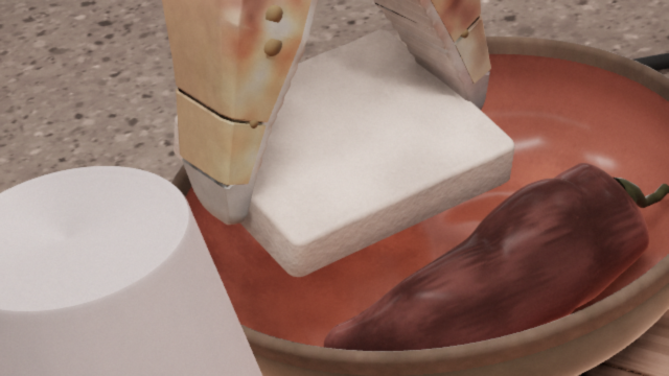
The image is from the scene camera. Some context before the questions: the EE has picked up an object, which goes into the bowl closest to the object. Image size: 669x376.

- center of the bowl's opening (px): (435, 180)
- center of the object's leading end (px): (341, 167)
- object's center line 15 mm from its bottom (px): (344, 136)
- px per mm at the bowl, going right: 2.8
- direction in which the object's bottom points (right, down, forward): [-0.06, 0.73, 0.68]
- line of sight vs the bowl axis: 57°
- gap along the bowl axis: 15.5 mm
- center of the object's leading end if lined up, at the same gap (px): (429, 144)
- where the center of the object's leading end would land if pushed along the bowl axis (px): (348, 203)
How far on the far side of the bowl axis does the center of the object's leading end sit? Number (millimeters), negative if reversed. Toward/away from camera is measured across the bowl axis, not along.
-5.7
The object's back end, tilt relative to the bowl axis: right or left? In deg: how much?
right, 11°
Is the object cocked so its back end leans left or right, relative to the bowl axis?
right
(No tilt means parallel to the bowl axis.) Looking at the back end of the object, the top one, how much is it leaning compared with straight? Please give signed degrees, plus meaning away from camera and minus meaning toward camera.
-11°
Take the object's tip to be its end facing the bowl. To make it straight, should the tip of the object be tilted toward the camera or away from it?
The tip should be tilted 11° toward the camera.
